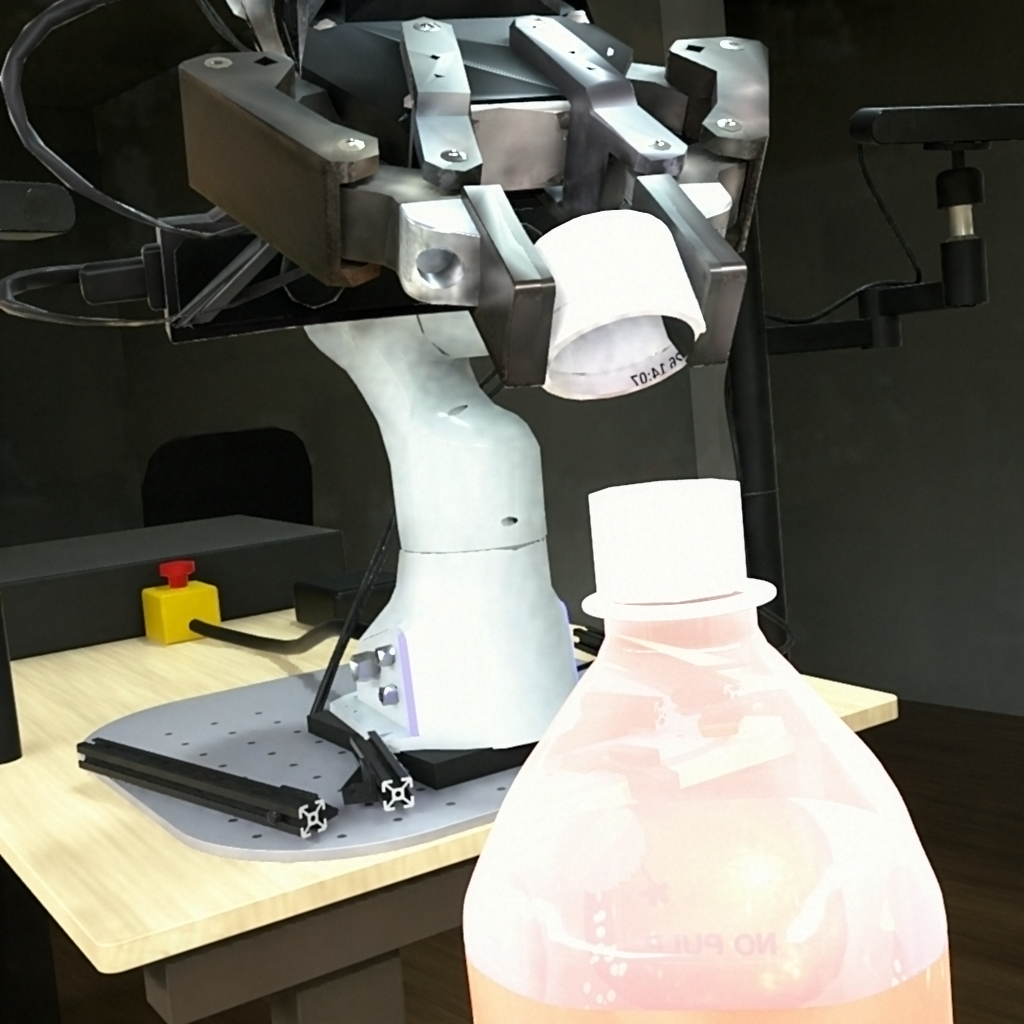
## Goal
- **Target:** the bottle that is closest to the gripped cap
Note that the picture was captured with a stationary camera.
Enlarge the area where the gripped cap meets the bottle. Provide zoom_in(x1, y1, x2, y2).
zoom_in(470, 220, 840, 590)
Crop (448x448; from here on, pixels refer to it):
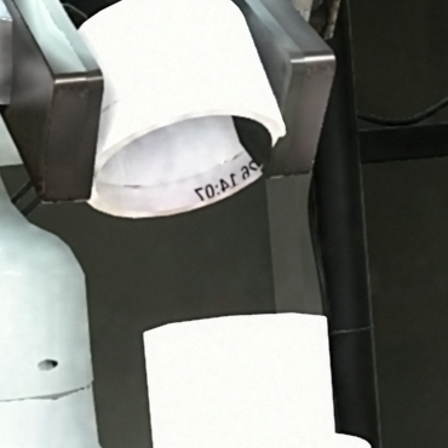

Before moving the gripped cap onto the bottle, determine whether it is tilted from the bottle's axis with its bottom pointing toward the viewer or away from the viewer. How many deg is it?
Toward, 27°

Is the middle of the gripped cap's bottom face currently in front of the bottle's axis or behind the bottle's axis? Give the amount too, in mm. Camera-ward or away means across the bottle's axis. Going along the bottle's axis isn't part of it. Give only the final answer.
Behind, 14.1 mm

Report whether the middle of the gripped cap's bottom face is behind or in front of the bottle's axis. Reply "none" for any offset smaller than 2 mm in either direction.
Behind

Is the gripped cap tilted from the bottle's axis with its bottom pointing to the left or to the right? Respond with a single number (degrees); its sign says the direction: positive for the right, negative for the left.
10

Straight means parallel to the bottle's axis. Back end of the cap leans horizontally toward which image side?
Left
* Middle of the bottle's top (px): (234, 324)
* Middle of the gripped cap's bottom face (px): (183, 166)
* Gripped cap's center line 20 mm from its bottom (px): (151, 55)
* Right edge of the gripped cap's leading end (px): (286, 139)
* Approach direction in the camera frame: [0.09, 0.99, 0.10]
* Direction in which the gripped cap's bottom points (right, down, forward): [0.22, 0.90, -0.37]
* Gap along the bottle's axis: 23.0 mm
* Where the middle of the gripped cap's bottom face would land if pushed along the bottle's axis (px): (196, 319)
